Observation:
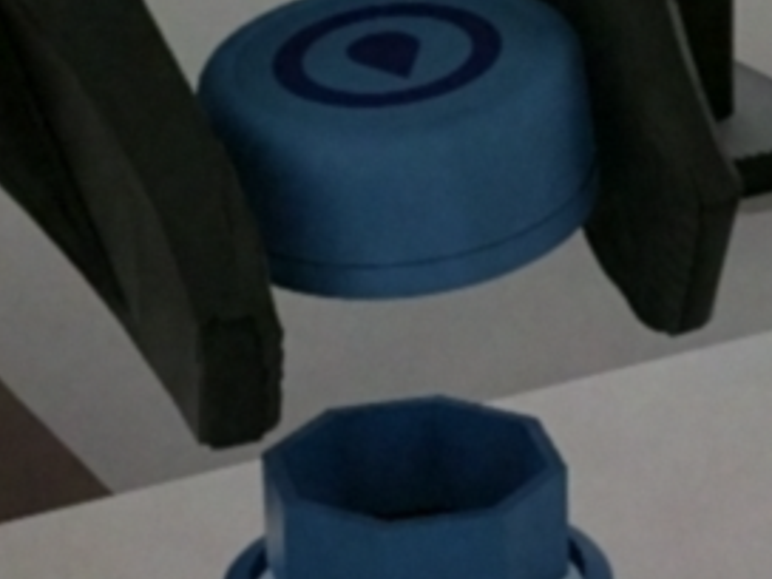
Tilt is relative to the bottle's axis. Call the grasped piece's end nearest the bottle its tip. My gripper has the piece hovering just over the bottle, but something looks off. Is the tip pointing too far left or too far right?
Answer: Too far right.
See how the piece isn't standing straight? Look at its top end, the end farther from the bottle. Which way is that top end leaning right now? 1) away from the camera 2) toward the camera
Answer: 2
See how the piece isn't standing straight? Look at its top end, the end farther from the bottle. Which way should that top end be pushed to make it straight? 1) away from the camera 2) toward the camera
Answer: 1
